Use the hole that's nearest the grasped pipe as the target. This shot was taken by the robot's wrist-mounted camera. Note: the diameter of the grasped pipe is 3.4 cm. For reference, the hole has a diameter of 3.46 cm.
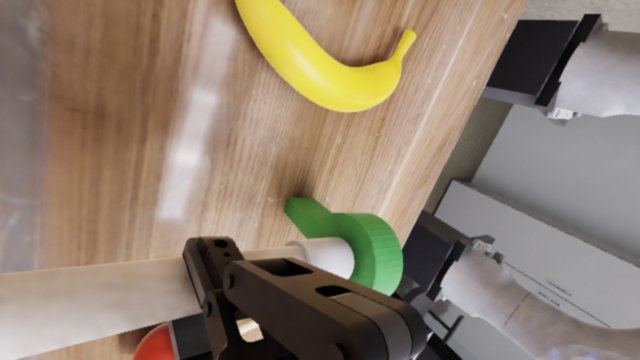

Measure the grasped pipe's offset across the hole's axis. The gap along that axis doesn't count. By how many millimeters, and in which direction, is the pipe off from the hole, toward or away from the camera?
5 mm toward the camera

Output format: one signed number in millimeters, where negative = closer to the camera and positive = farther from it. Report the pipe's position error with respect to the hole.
-5

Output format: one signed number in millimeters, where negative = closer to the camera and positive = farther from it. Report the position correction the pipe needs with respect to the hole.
5

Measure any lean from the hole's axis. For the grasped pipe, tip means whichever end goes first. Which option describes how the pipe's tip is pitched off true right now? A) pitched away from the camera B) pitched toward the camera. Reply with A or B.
A
